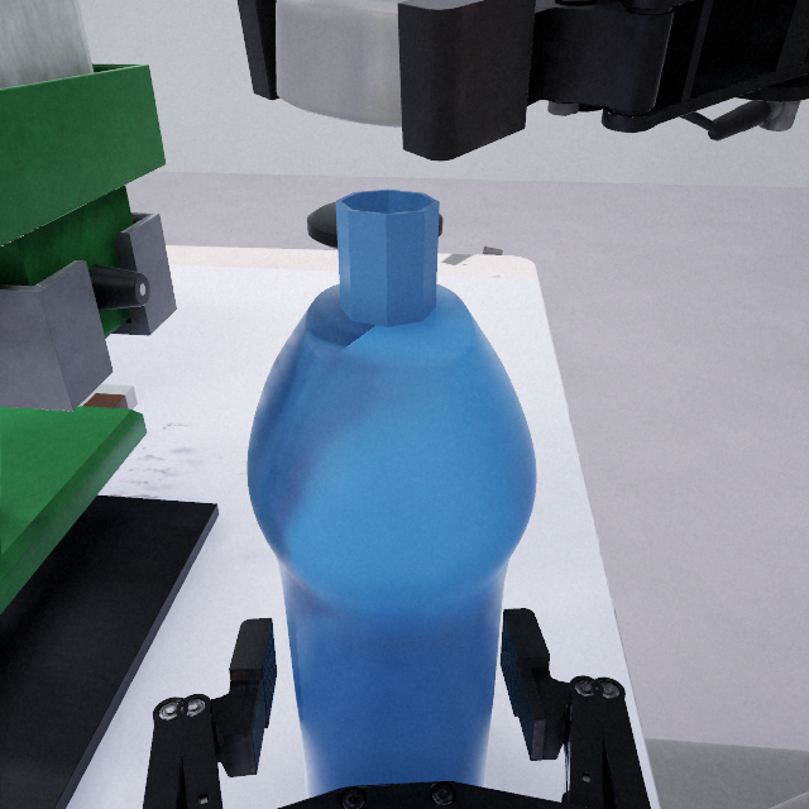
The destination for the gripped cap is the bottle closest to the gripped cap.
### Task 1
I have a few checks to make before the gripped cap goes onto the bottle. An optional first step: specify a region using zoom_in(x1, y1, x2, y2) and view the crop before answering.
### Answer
zoom_in(220, 0, 540, 320)
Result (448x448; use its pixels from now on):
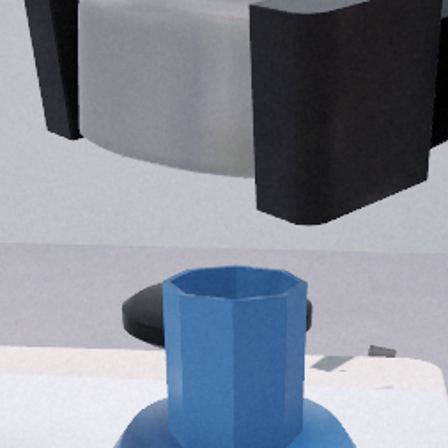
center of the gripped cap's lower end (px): [226, 144]
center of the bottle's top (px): [234, 281]
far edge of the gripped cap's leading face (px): [227, 118]
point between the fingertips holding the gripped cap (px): [176, 71]
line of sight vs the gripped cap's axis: 79 degrees
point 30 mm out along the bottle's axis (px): [232, 4]
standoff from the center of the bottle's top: 16.1 mm
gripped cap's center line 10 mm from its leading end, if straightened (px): [225, 46]
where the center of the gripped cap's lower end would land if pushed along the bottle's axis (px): [228, 285]
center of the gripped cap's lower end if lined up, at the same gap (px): [233, 143]
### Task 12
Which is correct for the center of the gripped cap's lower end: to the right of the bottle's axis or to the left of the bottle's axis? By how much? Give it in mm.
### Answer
left, 0.8 mm
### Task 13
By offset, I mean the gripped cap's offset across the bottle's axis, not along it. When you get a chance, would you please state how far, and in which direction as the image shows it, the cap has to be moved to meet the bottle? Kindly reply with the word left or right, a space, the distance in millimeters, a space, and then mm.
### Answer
right 0.8 mm
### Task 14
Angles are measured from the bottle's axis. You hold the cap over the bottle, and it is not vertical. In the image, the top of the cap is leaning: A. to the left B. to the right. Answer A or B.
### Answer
B
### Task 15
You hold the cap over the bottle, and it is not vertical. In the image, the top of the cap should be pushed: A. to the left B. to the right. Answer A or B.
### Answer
A
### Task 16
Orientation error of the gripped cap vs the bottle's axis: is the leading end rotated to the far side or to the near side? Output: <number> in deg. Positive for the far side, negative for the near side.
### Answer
4
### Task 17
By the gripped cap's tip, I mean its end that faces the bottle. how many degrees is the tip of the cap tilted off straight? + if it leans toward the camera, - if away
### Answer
-4°
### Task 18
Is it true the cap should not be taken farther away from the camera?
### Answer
No
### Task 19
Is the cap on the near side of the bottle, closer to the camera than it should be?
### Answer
Yes
